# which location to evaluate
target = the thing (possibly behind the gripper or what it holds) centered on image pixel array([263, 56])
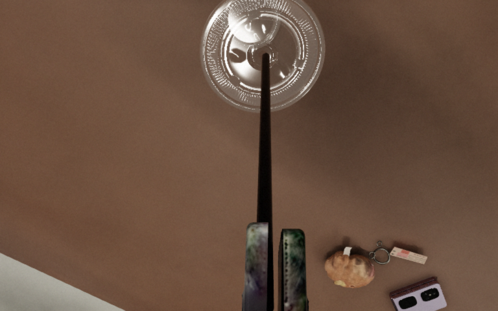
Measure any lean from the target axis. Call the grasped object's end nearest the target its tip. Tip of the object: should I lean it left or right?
Left.
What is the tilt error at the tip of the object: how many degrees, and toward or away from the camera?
2° toward the camera
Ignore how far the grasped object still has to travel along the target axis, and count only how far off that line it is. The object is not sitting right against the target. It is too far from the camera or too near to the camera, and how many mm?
Too near to the camera, by 7.0 mm.
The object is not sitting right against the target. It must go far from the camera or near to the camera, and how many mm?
Far from the camera, by 7.0 mm.
